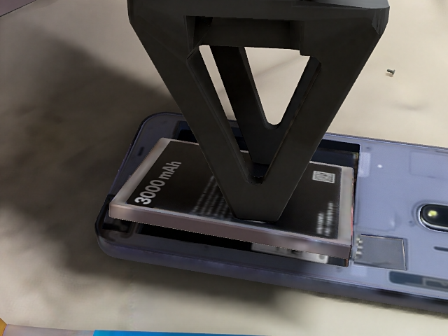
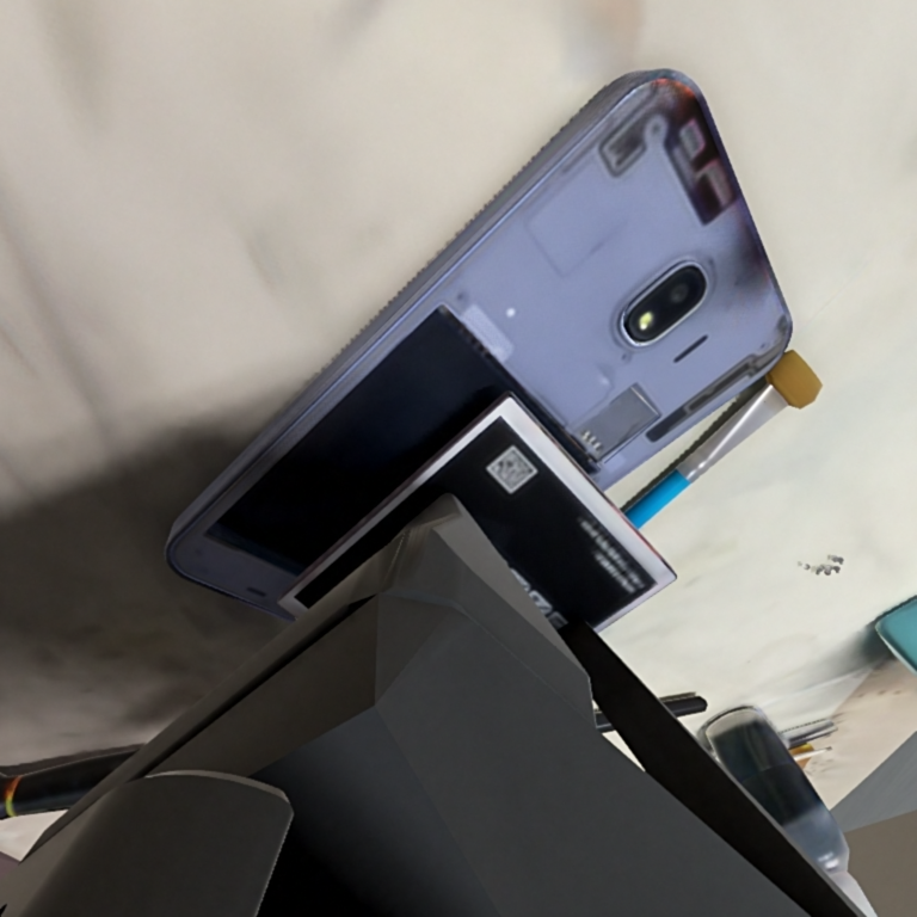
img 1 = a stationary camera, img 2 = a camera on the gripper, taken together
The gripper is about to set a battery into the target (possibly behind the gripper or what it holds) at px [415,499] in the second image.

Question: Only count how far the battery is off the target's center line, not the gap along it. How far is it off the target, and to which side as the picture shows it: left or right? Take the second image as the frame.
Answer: 9.5 mm to the right
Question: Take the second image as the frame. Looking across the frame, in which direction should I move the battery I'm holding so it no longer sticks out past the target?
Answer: To the left.
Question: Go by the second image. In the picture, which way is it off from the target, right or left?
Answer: right
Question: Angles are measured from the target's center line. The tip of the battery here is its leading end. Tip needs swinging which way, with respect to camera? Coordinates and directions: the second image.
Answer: Toward the camera.
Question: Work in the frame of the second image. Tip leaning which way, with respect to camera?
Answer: Away from the camera.
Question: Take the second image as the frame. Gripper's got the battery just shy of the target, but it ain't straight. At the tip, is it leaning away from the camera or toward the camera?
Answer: Away
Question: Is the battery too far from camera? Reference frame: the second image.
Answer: Yes
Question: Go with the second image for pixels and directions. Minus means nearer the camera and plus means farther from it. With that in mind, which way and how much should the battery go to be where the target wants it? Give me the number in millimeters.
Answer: -18.0 mm
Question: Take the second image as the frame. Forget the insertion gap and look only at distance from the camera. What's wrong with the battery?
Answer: Too far from the camera.
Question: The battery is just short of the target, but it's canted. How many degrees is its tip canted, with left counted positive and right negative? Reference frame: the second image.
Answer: -9.8°
